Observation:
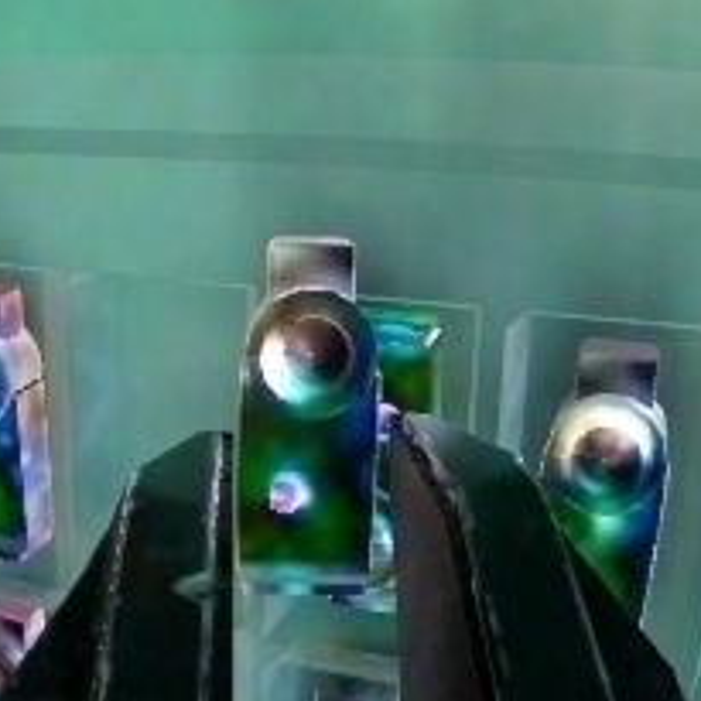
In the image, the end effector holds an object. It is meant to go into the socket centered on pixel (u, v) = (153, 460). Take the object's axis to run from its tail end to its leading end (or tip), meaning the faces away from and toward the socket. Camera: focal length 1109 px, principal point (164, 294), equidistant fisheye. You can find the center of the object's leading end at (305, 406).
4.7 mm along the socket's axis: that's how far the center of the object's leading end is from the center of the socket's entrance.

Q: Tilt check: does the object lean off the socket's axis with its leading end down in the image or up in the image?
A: Down
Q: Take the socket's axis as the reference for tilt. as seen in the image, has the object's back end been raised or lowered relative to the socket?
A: it's been raised.
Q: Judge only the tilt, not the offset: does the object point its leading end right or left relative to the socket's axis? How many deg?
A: Left, 20 degrees
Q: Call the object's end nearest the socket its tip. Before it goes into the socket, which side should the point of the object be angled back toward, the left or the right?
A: It should be angled back toward the right.
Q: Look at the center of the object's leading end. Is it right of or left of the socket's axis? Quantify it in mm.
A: Right, 18 mm
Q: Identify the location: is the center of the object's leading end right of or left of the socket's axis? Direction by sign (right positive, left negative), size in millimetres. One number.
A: 18
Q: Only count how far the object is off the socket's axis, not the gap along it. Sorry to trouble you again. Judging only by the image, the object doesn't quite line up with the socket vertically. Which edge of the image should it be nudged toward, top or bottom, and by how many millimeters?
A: Bottom, 11 mm
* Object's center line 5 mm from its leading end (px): (308, 418)
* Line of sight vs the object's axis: 13 degrees
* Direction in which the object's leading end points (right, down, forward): [0.07, -0.12, 0.99]
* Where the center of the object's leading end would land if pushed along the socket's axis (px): (318, 392)
